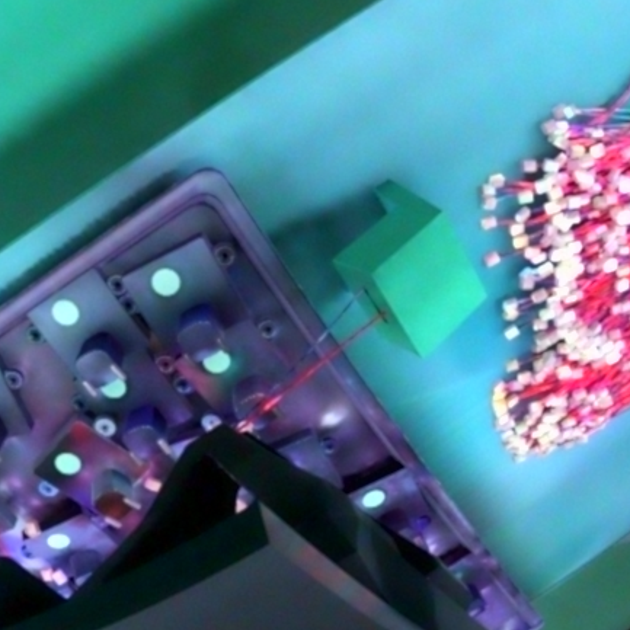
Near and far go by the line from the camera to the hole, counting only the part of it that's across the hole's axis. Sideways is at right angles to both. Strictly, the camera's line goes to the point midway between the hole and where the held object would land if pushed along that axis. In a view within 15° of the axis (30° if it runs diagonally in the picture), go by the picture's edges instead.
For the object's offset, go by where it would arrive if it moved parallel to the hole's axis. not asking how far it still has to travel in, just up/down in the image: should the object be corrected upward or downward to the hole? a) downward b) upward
a

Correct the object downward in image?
Yes

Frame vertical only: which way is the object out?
Toward the top

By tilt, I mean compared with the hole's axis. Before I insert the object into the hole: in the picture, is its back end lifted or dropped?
Dropped

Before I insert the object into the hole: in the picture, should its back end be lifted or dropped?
Lifted

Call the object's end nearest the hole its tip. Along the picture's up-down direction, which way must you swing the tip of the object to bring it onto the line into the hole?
Downward

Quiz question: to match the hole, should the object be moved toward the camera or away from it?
Away from it

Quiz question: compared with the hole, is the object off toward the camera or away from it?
Toward it

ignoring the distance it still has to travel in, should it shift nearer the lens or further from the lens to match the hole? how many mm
further from the lens, 8 mm
